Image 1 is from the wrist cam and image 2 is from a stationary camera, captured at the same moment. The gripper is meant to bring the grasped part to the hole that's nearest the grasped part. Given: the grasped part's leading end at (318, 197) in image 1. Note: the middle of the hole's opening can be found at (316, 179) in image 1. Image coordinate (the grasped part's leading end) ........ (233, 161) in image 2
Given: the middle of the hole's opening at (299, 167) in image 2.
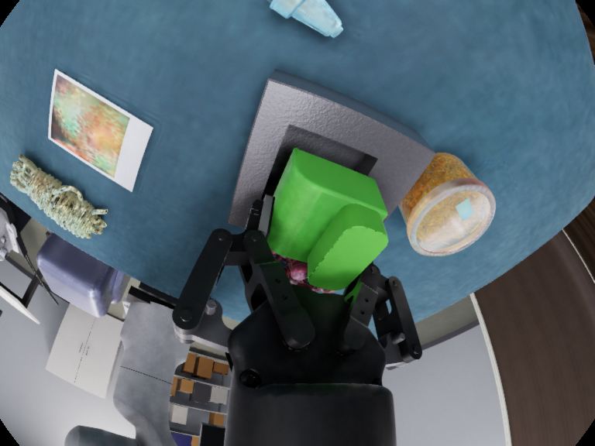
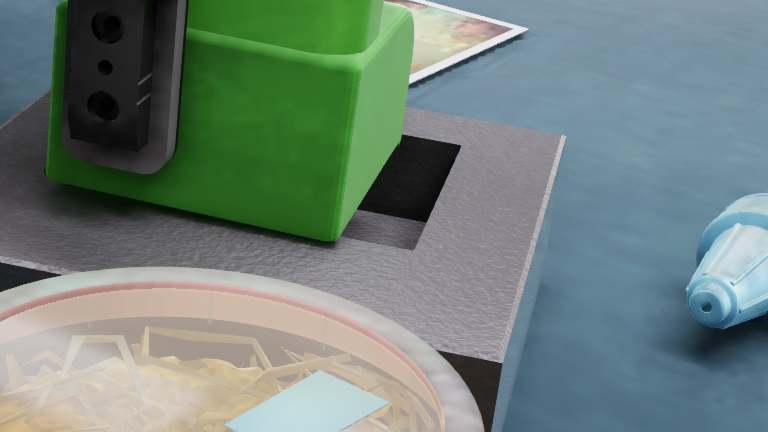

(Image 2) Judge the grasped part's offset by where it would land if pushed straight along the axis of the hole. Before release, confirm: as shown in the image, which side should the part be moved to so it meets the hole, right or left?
Right
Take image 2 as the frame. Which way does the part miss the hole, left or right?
left
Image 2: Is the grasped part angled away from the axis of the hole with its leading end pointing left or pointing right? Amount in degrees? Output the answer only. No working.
left, 1 degree
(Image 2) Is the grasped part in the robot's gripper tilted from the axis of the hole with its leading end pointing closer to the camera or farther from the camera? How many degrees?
closer, 1 degree
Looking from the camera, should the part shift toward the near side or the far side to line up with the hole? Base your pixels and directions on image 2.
Far side
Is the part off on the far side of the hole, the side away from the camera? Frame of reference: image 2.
No
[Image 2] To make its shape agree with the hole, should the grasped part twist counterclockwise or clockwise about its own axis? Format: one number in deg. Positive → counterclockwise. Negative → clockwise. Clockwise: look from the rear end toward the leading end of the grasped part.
1
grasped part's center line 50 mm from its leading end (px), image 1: (321, 248)
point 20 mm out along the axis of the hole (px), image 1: (318, 196)
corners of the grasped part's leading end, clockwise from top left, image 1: (294, 146), (376, 179), (335, 236), (265, 214)
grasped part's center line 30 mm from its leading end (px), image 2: (247, 31)
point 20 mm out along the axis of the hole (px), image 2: (308, 83)
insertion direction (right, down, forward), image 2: [-0.12, 0.91, 0.40]
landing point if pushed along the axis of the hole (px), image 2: (232, 167)
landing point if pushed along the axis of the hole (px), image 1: (318, 196)
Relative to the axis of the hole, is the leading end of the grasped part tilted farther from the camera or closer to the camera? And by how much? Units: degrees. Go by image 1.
farther, 1 degree
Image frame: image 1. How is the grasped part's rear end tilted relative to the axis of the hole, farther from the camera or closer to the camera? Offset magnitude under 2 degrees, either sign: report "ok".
ok
